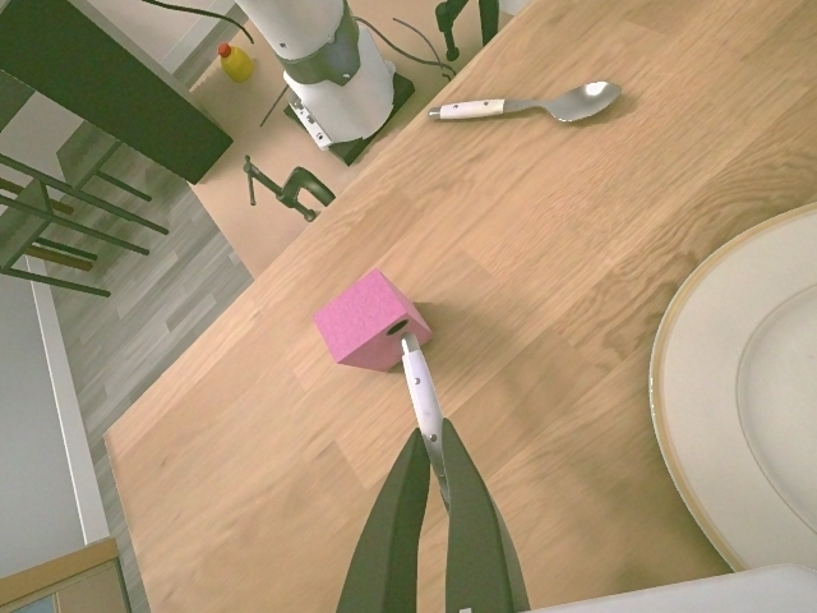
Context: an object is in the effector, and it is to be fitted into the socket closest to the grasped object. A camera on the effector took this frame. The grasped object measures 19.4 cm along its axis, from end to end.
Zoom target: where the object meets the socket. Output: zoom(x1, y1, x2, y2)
zoom(360, 290, 490, 420)
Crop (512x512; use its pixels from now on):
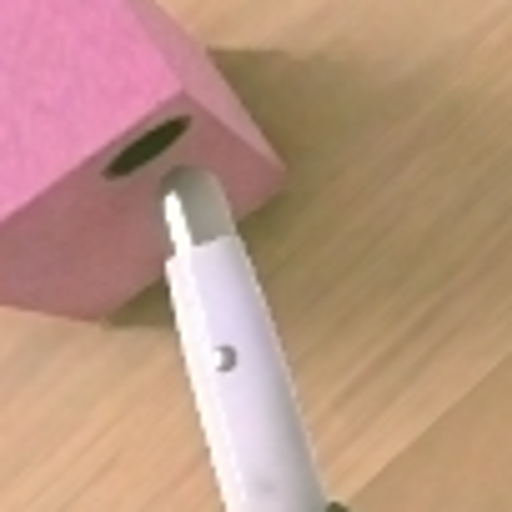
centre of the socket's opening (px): (147, 147)
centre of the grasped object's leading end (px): (178, 166)
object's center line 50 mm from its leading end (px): (267, 466)
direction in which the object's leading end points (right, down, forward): [-0.27, -0.87, 0.41]
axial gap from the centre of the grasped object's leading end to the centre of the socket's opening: 5.0 mm
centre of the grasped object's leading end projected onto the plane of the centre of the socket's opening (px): (163, 143)
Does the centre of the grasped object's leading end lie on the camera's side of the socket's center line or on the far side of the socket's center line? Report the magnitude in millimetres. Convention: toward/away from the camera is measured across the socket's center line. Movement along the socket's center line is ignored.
Unclear from this view: somewhere between 5.0 mm to the camera's side and 5.0 mm to the far side. I'd look again from closer, or from another side.
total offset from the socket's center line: 3.6 mm
